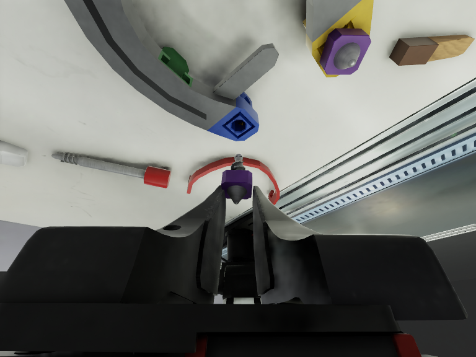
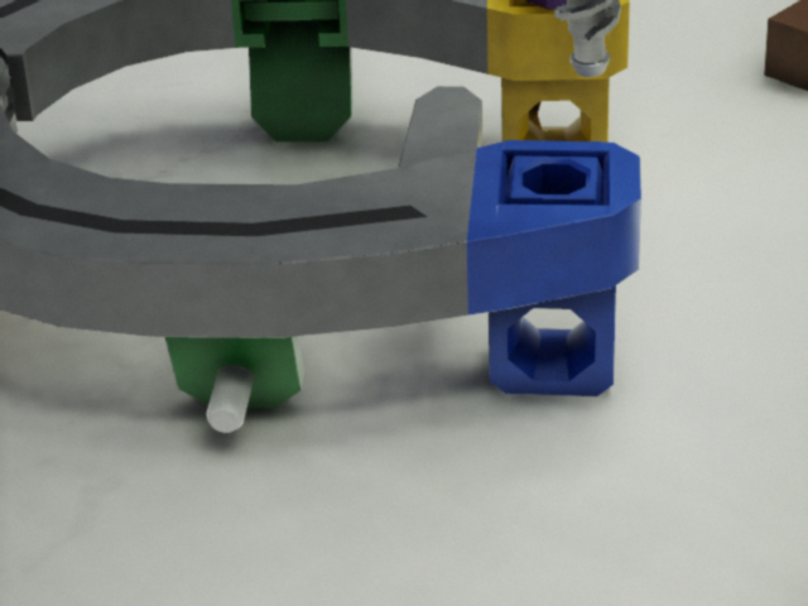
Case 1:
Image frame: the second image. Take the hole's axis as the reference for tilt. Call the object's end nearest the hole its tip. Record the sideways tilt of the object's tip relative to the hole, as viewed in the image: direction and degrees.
Right, 3°

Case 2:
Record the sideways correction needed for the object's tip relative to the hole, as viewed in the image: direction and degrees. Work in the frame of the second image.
Left, 3°

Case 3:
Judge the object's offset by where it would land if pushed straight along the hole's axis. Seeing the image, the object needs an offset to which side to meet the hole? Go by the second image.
The left

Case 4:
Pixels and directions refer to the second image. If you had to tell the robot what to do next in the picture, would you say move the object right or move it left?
I'd say move it left.

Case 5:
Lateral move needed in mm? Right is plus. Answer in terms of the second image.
-6.4 mm

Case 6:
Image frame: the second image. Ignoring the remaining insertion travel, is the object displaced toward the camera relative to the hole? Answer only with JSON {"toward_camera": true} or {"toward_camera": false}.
{"toward_camera": true}

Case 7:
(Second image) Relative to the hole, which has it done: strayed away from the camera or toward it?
toward
